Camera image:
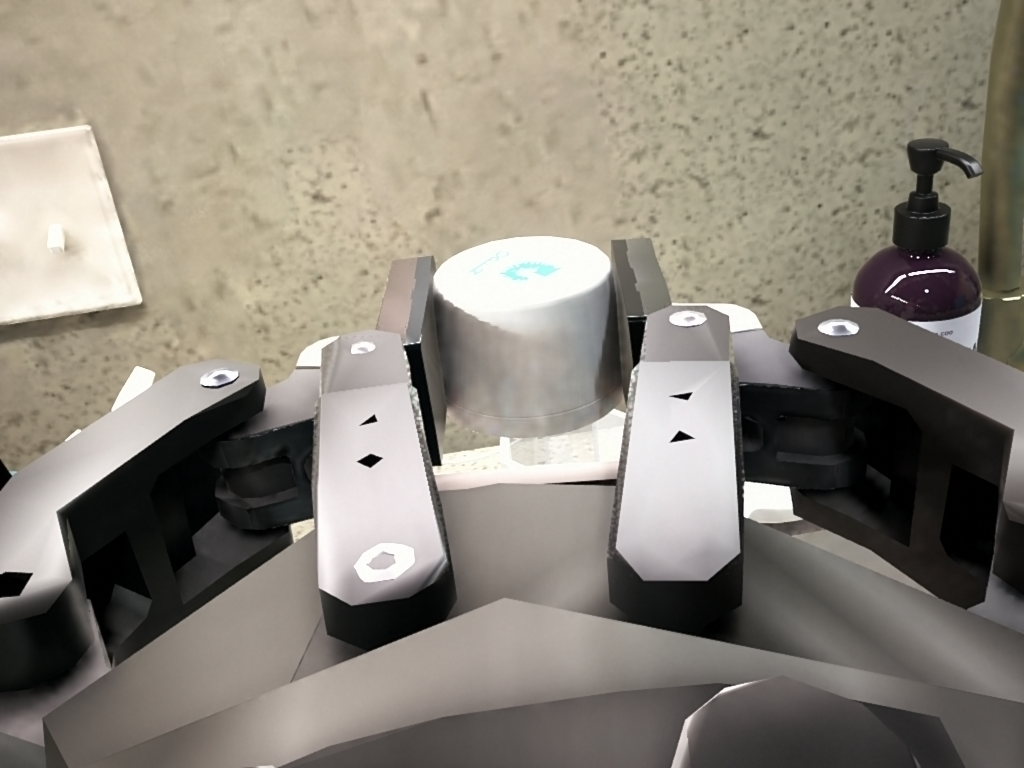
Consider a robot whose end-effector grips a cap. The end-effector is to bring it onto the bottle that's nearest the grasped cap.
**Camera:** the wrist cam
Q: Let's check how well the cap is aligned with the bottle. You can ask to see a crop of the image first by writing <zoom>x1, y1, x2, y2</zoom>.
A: <zoom>370, 230, 740, 600</zoom>
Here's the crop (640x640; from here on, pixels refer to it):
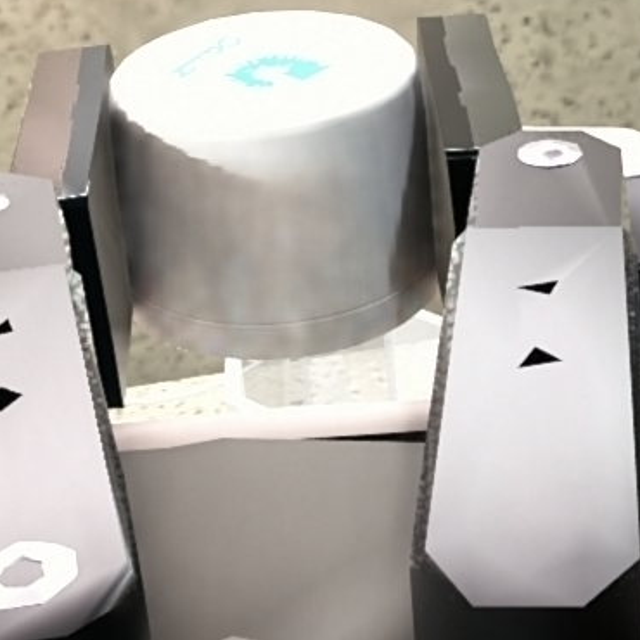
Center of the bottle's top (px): (348, 362)
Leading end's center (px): (283, 277)
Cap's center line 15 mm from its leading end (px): (269, 143)
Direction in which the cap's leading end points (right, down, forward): [0.10, 0.87, 0.48]
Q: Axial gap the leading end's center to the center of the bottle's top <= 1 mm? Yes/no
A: No
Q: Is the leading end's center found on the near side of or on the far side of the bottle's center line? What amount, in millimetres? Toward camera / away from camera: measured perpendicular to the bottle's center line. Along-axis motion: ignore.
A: Far side, 2 mm
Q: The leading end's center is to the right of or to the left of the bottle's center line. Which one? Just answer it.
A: Left
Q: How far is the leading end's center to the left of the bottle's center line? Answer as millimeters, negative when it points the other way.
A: +6
